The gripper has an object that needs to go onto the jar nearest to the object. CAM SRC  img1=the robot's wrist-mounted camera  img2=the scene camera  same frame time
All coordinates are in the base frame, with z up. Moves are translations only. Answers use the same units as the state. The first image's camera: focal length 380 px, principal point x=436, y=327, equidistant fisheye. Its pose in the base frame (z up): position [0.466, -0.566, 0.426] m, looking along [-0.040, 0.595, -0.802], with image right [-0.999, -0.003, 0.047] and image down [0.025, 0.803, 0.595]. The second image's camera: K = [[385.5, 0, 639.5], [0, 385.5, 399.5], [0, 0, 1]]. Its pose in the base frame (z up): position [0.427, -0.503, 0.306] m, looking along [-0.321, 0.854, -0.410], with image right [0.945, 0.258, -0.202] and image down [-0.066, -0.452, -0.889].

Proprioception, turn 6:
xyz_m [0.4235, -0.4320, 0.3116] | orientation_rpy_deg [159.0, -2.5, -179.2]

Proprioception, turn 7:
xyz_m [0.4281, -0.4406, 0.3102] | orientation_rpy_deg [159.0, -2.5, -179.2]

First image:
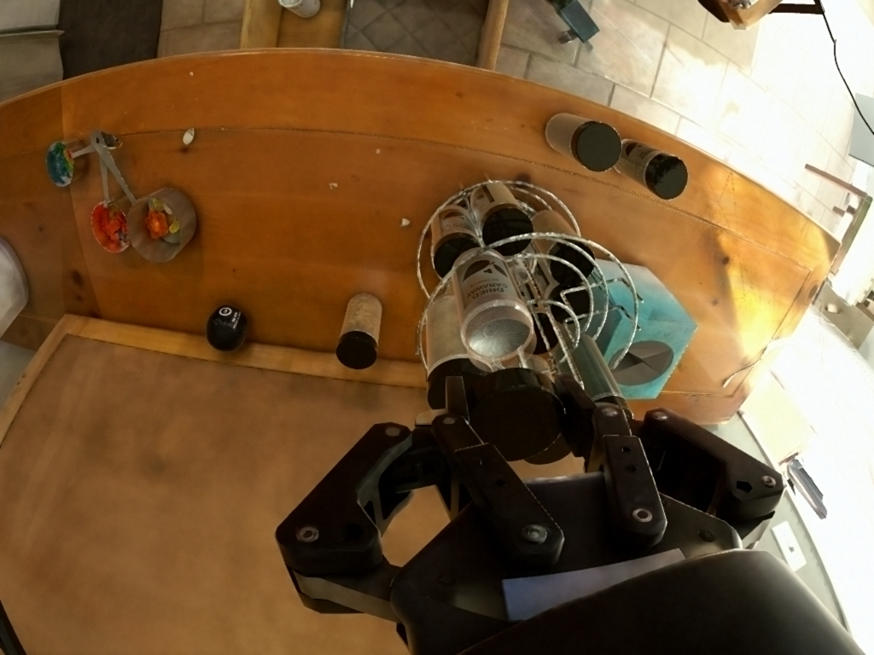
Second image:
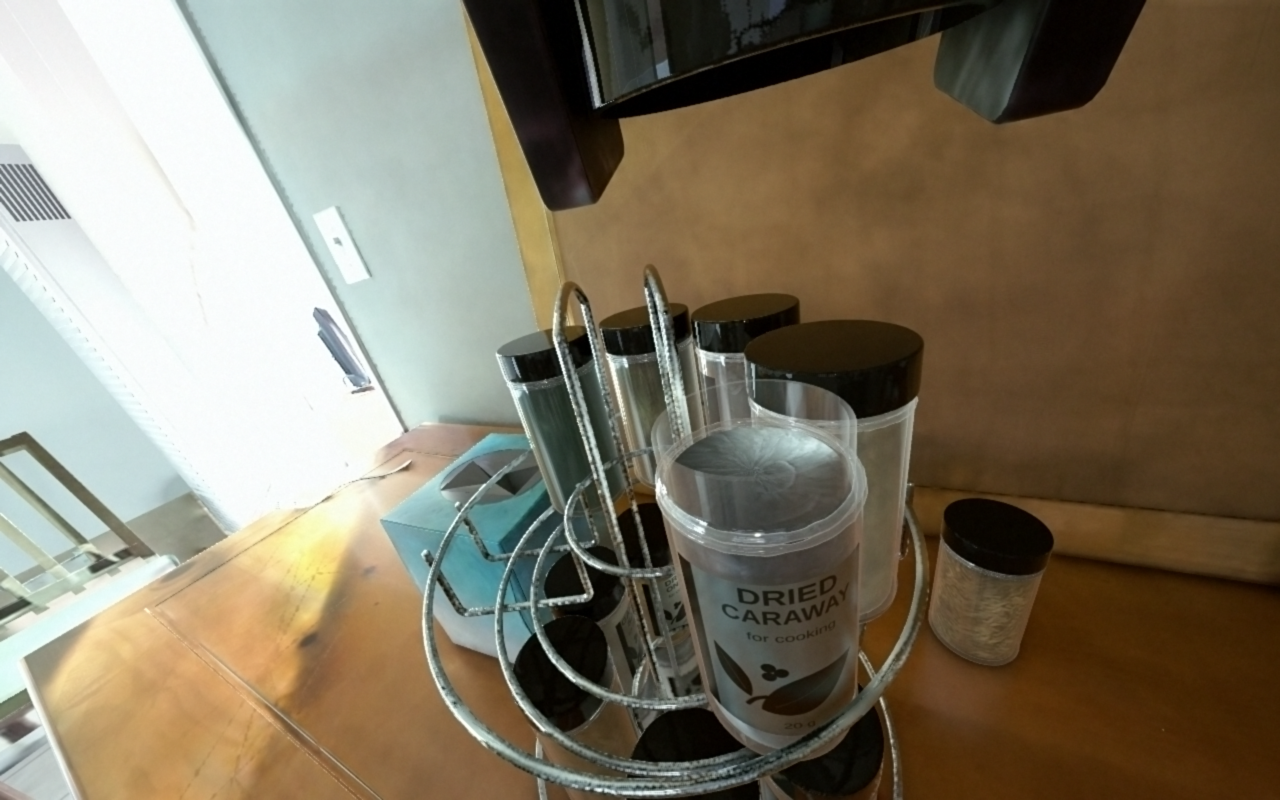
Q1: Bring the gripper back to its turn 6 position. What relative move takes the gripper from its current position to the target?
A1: [-0.0046, 0.0086, 0.0014]

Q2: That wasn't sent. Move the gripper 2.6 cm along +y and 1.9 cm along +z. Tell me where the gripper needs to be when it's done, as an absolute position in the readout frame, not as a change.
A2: [0.4281, -0.4146, 0.3292]

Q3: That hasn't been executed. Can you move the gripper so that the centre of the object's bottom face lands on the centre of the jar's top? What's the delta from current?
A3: [-0.0070, 0.0092, -0.0533]
